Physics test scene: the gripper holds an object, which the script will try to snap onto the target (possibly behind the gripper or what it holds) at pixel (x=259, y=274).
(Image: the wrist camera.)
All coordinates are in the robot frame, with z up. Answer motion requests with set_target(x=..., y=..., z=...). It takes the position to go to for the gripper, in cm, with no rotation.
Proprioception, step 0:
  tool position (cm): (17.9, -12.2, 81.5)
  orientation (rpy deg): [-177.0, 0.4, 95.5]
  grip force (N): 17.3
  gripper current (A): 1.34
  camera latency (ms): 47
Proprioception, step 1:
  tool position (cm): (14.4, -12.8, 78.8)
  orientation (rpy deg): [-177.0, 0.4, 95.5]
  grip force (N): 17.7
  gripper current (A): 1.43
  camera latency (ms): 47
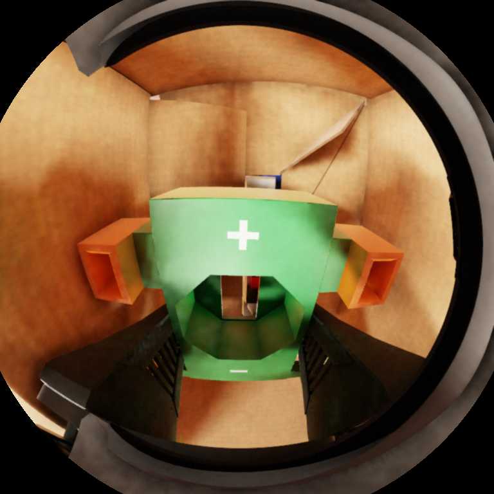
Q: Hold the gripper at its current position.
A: set_target(x=14.4, y=-12.8, z=78.8)
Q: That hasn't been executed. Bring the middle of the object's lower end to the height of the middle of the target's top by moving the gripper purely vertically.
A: set_target(x=14.4, y=-12.8, z=78.5)
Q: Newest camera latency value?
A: 47 ms
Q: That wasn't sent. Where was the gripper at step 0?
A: (17.9, -12.2, 81.5)
